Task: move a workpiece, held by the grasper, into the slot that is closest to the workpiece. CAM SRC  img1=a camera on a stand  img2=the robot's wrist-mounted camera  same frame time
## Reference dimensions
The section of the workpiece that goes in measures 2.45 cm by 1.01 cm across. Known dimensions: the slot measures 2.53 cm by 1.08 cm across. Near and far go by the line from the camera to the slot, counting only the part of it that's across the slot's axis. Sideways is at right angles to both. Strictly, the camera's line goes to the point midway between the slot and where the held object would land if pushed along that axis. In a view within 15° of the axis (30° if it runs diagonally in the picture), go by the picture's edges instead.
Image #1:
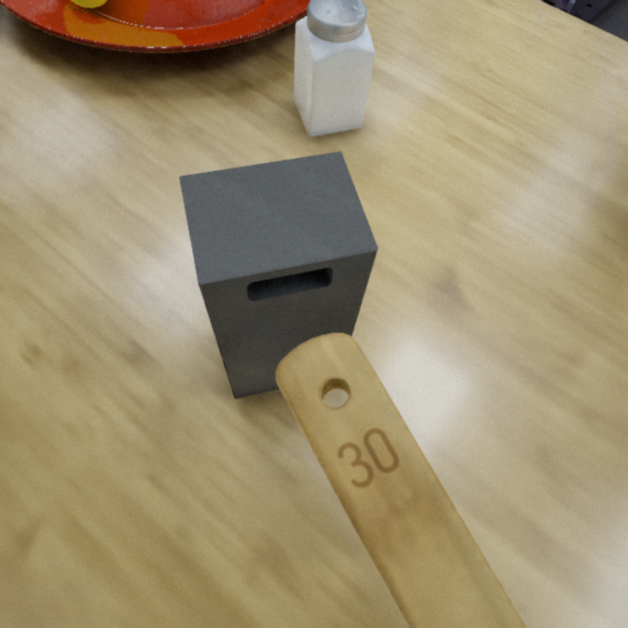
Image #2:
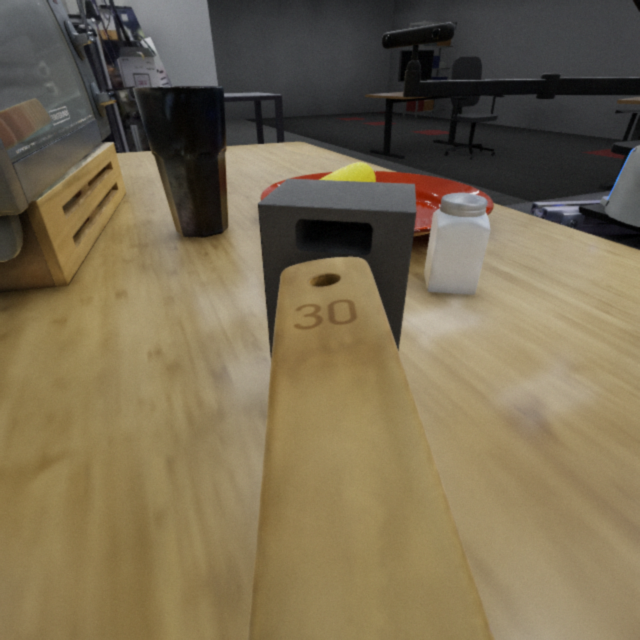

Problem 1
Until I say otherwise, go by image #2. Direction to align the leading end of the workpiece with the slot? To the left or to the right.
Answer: Left

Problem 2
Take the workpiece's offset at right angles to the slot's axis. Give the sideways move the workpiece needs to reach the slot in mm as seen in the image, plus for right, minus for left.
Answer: -1.9 mm

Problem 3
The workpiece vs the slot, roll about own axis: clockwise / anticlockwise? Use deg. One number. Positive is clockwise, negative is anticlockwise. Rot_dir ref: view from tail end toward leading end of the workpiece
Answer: -8

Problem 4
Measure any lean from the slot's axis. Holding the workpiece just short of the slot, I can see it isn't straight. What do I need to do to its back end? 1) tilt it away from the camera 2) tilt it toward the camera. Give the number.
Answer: 1

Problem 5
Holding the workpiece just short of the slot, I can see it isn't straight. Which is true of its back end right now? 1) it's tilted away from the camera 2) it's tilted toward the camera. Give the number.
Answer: 2

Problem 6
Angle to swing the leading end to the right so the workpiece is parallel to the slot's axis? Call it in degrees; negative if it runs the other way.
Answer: 11

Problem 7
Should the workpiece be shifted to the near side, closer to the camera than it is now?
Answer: Yes
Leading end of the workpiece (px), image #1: (306, 345)
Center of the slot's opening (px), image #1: (290, 284)
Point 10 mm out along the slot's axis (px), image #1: (298, 314)
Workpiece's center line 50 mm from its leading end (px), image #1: (401, 515)
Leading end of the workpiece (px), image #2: (324, 271)
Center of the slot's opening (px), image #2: (333, 237)
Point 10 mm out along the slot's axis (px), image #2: (327, 248)
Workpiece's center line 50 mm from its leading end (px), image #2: (336, 379)
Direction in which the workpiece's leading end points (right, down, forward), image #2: [-0.03, -0.50, 0.86]
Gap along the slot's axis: 18.0 mm
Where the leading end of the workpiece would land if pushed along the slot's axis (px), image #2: (334, 249)
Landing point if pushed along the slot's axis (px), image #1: (291, 291)
